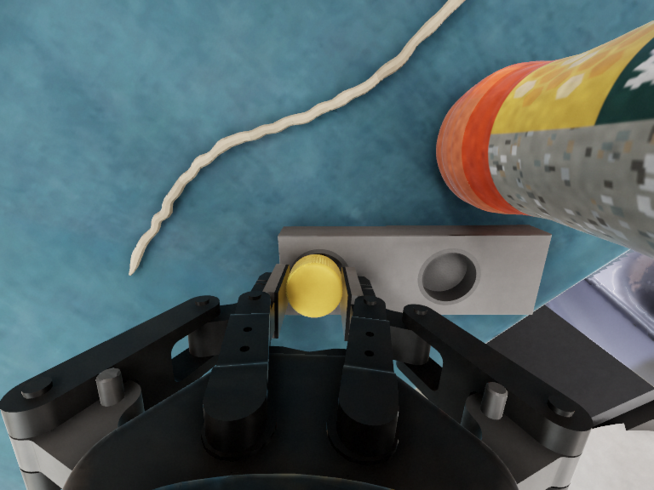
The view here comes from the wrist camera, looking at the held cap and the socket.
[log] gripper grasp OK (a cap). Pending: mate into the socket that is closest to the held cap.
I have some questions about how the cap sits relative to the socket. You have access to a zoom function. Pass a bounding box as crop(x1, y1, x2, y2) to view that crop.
crop(240, 220, 370, 350)
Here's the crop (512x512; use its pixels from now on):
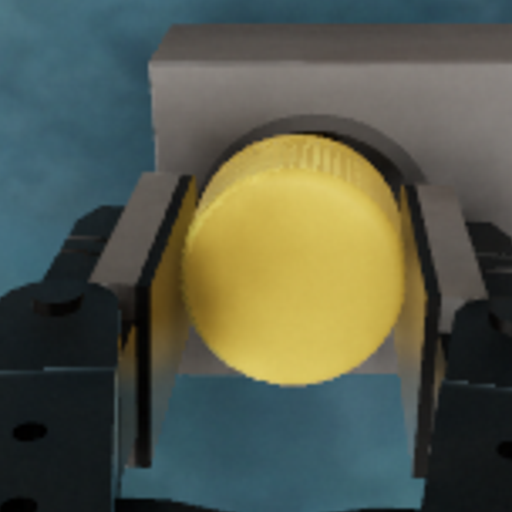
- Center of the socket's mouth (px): (316, 229)
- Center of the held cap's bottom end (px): (298, 236)
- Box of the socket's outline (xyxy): [211, 131, 420, 321]
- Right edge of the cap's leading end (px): (400, 247)
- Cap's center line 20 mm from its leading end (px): (293, 280)
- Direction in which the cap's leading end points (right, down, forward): [-0.01, -0.15, 0.99]
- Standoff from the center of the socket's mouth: 3.5 mm
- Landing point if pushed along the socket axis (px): (299, 225)

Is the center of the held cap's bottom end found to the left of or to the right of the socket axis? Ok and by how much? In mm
Left, 2.4 mm

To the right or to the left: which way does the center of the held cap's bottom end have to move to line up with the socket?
Right

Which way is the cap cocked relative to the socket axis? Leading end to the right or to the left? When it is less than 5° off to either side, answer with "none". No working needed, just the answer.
none

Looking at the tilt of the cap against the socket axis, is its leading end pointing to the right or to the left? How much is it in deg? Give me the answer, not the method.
0°

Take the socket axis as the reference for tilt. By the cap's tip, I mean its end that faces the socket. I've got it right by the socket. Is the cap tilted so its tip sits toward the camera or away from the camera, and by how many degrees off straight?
Tip away from the camera, 10°
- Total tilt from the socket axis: 10°
